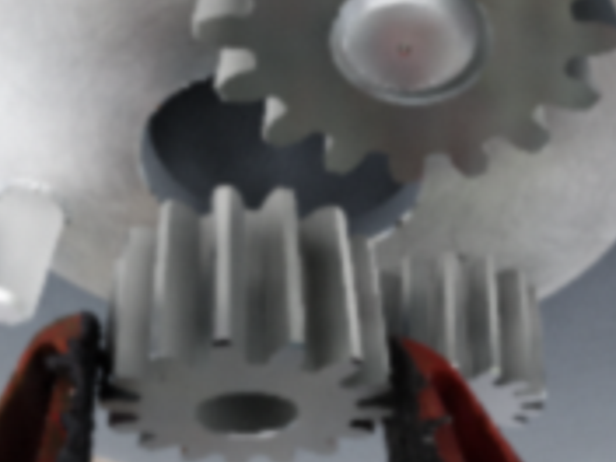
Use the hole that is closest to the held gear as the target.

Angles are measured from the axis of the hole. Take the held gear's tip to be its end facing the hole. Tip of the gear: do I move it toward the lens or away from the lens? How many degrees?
Toward the lens, 5°
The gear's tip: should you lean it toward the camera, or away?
toward
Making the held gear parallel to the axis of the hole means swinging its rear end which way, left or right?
Left
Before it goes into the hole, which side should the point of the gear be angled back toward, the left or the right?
It should be angled back toward the right.
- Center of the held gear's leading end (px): (245, 274)
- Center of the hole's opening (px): (279, 177)
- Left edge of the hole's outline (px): (139, 160)
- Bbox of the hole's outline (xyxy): [140, 70, 422, 256]
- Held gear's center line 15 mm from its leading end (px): (245, 355)
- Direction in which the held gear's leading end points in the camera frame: [0.05, -0.82, 0.57]
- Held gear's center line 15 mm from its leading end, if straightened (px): (232, 358)
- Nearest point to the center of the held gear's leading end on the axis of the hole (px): (268, 274)
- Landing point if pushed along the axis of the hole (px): (258, 177)
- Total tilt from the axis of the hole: 9°
